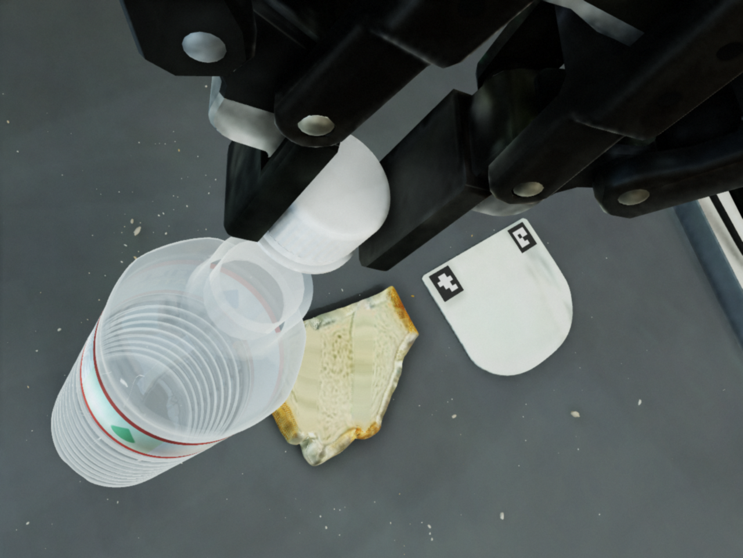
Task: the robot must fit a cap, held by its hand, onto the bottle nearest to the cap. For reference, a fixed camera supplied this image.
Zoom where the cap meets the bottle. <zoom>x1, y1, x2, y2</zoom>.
<zoom>110, 140, 400, 430</zoom>
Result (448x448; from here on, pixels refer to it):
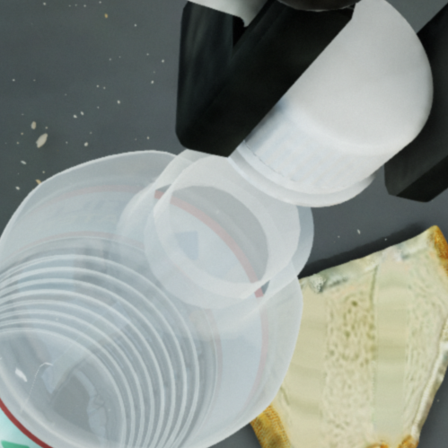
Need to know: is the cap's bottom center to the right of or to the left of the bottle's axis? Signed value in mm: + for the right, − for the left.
-1.8
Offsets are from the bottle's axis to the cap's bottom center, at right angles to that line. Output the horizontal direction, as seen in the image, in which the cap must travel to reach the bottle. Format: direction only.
right
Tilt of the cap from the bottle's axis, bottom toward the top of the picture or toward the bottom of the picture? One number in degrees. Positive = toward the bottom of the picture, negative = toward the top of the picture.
1
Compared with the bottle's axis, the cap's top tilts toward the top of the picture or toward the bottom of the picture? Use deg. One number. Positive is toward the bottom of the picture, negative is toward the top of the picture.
-1
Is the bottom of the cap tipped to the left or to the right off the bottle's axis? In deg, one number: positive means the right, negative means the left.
-1
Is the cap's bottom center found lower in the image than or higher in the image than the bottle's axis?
Higher
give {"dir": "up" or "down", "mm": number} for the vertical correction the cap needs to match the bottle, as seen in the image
{"dir": "down", "mm": 4.3}
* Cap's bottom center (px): x=296, y=116
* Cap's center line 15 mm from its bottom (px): x=346, y=65
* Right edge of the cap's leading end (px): x=383, y=139
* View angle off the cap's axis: 37 degrees
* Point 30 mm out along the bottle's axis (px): x=314, y=140
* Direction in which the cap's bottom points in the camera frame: [-0.50, 0.36, 0.79]
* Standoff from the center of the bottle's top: 27.8 mm
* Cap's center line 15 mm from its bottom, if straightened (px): x=344, y=66
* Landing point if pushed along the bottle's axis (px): x=227, y=190
